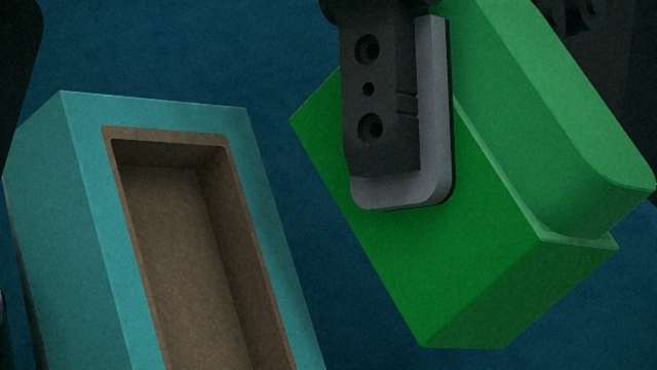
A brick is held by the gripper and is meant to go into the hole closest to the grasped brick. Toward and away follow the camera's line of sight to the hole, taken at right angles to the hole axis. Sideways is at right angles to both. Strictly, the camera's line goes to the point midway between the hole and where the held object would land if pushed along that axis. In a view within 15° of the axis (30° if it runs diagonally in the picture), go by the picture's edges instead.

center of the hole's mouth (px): (205, 268)
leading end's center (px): (394, 233)
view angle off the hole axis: 45.6°
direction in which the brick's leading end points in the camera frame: [-0.63, 0.63, 0.44]
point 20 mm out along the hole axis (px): (257, 231)
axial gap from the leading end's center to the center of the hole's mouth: 43 mm
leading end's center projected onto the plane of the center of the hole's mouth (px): (274, 311)
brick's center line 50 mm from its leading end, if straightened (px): (560, 125)

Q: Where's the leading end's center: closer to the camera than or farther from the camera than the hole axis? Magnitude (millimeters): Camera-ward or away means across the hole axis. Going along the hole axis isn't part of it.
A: farther, 11 mm

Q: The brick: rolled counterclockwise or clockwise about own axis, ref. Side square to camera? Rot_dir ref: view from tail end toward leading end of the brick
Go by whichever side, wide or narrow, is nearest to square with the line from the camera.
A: clockwise

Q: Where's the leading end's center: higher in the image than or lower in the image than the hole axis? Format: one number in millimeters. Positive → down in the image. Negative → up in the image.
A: +17

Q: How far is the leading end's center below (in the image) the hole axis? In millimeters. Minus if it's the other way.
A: +17

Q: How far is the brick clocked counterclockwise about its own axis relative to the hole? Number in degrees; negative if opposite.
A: +1.1

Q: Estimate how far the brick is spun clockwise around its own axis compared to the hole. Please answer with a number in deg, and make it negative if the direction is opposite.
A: -1.1

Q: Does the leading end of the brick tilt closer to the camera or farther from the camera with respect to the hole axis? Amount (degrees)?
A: closer, 12.3°

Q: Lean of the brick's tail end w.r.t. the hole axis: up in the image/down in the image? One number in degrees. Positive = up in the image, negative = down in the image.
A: +9.1

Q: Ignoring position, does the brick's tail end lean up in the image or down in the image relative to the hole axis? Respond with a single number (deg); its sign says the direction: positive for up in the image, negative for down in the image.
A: +9.1
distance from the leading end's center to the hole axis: 21 mm
